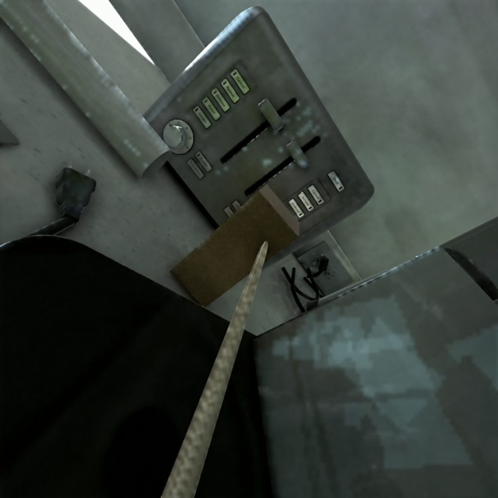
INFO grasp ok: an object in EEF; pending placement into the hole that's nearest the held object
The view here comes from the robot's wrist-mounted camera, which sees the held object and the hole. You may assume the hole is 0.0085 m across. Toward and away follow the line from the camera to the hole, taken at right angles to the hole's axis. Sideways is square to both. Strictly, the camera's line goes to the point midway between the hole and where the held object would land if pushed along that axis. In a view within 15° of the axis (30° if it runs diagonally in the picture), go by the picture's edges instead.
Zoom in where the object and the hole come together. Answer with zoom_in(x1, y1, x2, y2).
zoom_in(210, 170, 310, 270)
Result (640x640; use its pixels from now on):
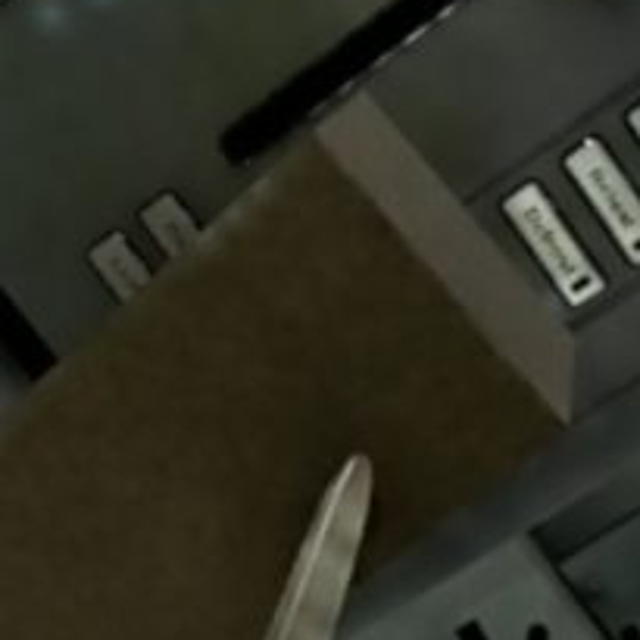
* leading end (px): (359, 462)
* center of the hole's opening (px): (350, 516)
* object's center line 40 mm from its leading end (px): (314, 593)
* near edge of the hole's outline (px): (363, 486)
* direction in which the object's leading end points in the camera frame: [0.17, -0.35, 0.92]
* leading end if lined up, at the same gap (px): (344, 529)
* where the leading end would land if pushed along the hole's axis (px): (365, 450)
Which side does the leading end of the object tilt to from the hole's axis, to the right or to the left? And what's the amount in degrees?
left, 2°
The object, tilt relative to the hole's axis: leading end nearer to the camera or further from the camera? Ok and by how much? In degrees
0°
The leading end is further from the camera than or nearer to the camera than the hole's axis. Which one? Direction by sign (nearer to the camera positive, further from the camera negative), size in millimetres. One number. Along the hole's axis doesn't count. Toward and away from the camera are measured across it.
9
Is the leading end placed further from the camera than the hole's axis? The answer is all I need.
no
